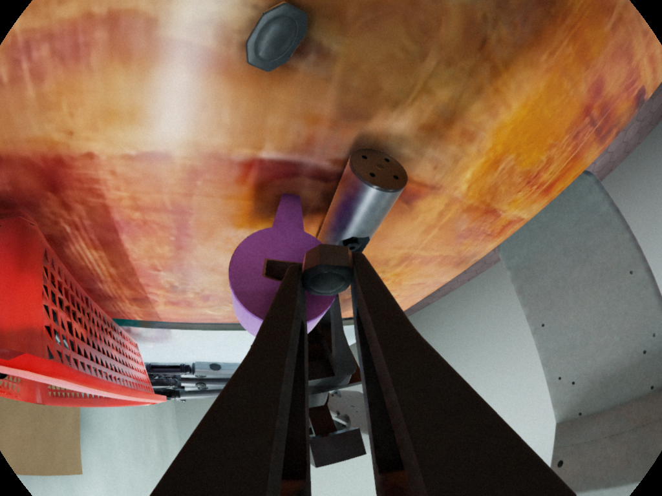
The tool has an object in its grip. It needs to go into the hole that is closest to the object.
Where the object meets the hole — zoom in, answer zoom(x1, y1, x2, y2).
zoom(230, 220, 380, 370)
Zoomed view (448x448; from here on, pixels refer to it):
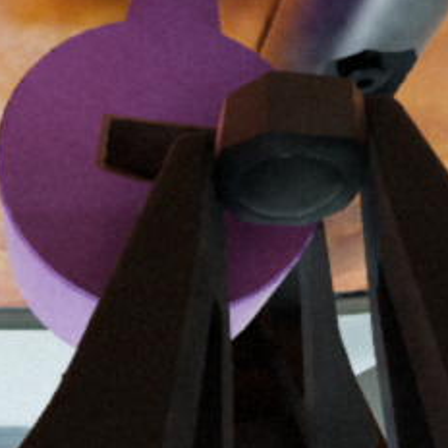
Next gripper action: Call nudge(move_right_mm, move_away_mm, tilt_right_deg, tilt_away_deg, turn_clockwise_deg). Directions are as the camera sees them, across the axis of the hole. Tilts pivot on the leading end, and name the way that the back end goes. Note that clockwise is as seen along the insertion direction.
nudge(-13.8, 8.0, 3, 6, 0)
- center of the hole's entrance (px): [164, 152]
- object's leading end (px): [272, 198]
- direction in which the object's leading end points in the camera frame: [-0.19, 0.48, 0.86]
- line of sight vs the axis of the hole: 29°
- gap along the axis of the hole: 14.1 mm
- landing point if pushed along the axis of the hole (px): [245, 245]
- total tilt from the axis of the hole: 7°
